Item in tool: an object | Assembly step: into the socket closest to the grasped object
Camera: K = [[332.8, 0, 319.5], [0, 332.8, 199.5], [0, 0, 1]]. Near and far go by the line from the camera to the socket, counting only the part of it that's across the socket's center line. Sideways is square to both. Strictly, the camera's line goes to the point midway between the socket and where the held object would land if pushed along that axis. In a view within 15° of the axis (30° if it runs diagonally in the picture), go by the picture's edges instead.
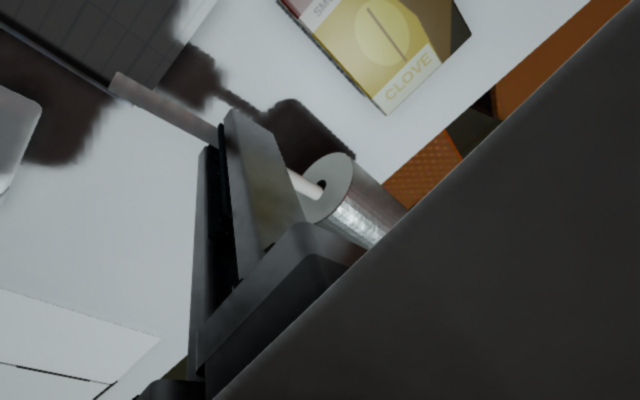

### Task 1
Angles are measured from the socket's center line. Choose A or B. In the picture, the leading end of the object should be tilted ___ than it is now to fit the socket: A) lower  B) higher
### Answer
A
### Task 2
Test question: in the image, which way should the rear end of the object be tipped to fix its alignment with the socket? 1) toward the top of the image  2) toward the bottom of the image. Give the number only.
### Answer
1
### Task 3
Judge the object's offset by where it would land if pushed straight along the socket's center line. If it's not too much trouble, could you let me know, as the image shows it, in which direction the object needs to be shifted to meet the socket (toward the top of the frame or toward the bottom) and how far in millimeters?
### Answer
Toward the top of the frame, 2.8 mm
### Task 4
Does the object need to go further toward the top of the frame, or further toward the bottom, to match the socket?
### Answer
Further toward the top
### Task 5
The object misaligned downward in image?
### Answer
Yes
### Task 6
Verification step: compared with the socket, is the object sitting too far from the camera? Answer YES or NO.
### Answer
NO
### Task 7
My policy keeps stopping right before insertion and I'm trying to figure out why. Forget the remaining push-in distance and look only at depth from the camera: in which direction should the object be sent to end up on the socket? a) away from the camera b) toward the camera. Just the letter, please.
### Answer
a
